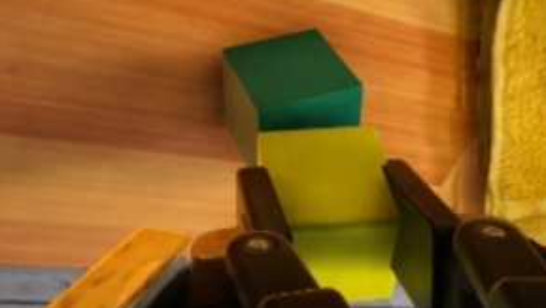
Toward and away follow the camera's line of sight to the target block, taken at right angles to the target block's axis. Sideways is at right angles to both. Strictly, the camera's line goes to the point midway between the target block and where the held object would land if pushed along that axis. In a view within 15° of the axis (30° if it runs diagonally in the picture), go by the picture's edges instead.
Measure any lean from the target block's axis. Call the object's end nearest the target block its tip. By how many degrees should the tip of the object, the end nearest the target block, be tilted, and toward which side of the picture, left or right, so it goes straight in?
14° to the left

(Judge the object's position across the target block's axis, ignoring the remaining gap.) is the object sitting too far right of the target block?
no

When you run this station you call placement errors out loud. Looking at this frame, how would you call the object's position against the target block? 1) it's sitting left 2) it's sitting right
1

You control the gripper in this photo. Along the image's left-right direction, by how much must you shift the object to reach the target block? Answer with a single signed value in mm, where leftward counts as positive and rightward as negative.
-3.5 mm

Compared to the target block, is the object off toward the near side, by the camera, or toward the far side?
Toward the far side, 2.3 mm.
